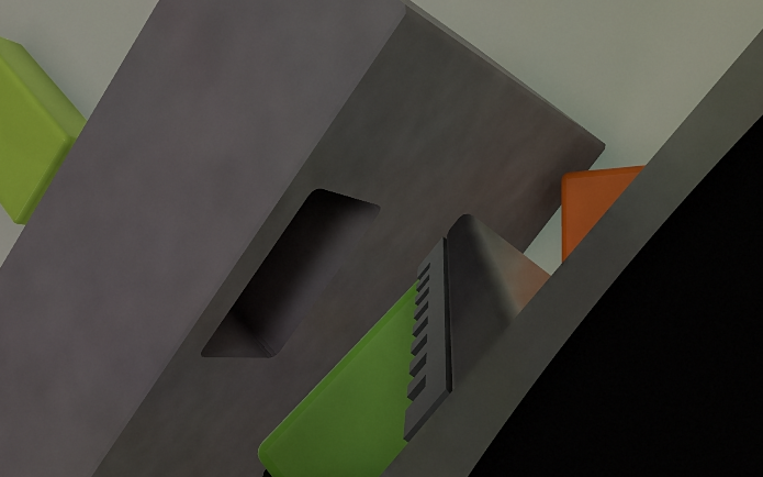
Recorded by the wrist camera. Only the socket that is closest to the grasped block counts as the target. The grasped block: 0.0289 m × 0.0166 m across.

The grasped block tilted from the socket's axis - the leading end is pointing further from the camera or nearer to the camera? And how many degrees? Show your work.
Leading end at [372, 365]
10 mm back along its center line: [430, 430]
If it were straight, that would be at [431, 428]
The difference has a component of 0.2 px further from the camera
At about 2.87 px/mm, that's 0.2 / 2.87 = 0.1 mm
Its tail end leans asin(0.1 / 10) = 1° that way, so its leading end points nearer to the camera
=> nearer, 1 degree
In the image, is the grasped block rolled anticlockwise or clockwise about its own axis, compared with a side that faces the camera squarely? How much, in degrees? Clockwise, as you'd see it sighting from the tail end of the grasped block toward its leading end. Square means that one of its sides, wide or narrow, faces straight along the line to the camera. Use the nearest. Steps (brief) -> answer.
Across its leading end, its midline runs from [285, 457] to [462, 272]
Square to the camera, that would run from [275, 453] to [467, 280]
So it's rolled about 10° anticlockwise
=> anticlockwise, 10 degrees
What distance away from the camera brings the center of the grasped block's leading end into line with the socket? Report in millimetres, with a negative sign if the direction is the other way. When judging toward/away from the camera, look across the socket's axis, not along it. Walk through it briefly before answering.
Leading end at [372, 365], socket at [293, 279]
Gap along the axis ≈ 25.5 mm
Pushed straight in, it lands at [244, 228]
Its miss has a component of 70.5 px nearer to the camera
Scale that way ≈ 4.07 px/mm
Offset = 70.5 / 4.07 = 17.3 mm
=> 17.3
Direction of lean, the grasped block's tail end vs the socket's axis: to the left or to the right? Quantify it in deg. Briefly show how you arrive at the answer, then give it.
Leading end at [372, 365]
10 mm back along its center line: [430, 430]
If it were straight, that would be at [431, 428]
The difference has a component of 2.0 px to the left
At about 9.4 px/mm, that's 2.0 / 9.4 = 0.2 mm
Its tail end leans asin(0.2 / 10) = 1° that way, so its leading end points to the right
=> left, 1 degree
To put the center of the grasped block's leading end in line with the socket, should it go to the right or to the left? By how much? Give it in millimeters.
right, 0.1 mm
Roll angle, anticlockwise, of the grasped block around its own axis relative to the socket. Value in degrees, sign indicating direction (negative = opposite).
-13
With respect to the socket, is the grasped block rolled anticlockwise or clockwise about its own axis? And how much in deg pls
clockwise, 13 degrees
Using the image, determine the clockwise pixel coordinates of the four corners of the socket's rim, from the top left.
[314, 186], [383, 206], [275, 357], [197, 357]
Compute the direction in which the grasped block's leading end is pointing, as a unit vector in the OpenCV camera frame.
[-0.63, -0.64, 0.45]
